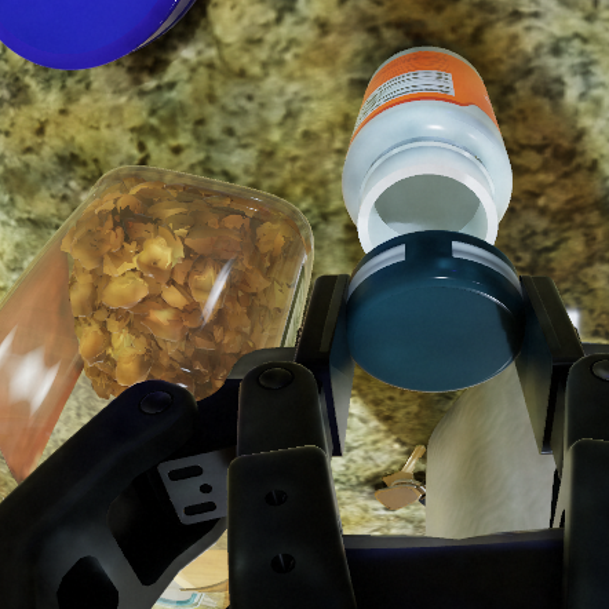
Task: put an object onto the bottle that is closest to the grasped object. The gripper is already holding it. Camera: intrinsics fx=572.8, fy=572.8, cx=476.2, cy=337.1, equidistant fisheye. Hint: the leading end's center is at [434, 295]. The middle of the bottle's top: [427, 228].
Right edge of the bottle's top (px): [498, 226]
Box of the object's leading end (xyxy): [348, 228, 520, 348]
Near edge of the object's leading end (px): [432, 228]
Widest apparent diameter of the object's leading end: 172 px
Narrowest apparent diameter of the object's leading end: 120 px
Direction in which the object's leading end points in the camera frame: [-0.07, -0.78, 0.63]
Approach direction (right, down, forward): [-0.08, -0.66, 0.74]
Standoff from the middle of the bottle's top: 25.5 mm
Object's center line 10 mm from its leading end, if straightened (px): [435, 323]
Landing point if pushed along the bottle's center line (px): [432, 235]
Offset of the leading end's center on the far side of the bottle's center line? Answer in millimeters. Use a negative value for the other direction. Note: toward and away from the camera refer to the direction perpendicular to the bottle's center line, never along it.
2.3
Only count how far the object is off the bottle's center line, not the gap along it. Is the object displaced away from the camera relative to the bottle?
Yes
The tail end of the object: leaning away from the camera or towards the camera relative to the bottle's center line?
Away
